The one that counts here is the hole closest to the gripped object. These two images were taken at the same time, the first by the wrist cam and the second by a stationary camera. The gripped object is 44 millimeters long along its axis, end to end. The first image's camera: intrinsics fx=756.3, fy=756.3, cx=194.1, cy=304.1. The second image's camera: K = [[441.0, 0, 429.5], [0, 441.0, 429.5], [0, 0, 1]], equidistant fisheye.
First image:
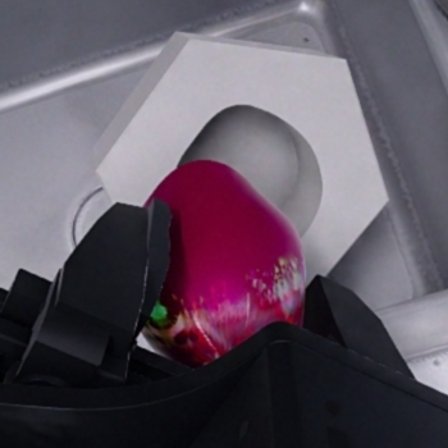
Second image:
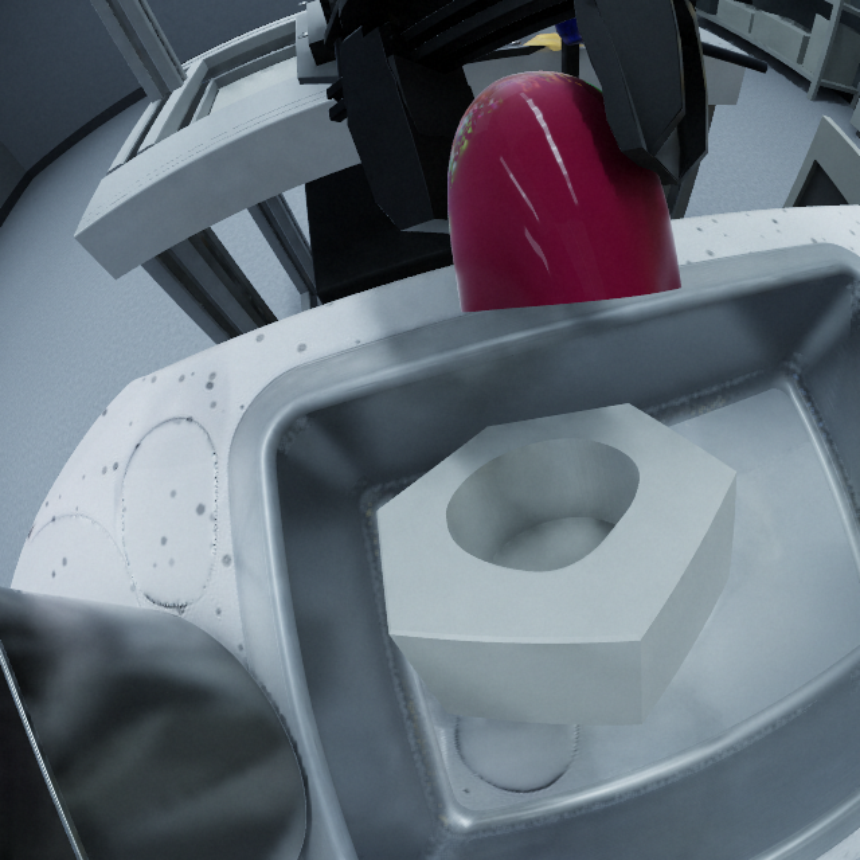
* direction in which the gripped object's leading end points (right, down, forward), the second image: [0.18, 0.94, 0.29]
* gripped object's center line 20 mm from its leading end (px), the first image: (214, 293)
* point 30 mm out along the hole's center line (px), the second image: (499, 366)
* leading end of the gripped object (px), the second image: (570, 296)
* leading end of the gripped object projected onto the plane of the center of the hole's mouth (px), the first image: (190, 203)
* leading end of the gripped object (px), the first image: (213, 247)
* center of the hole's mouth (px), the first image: (247, 187)
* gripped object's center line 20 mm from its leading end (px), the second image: (551, 189)
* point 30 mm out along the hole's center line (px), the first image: (273, 218)
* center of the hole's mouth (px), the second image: (538, 495)
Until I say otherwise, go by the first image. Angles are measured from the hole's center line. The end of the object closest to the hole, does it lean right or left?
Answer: It leans right.
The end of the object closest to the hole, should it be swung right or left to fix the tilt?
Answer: It should be swung left.
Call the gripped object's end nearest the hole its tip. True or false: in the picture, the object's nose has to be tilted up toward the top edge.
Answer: False
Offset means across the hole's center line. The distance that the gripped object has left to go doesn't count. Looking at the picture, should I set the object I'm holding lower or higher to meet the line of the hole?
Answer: higher
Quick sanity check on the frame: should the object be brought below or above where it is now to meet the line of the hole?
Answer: Above
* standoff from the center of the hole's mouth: 38 mm
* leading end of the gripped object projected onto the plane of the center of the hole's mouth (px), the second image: (610, 470)
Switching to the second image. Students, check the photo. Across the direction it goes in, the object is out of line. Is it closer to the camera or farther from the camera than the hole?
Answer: Farther
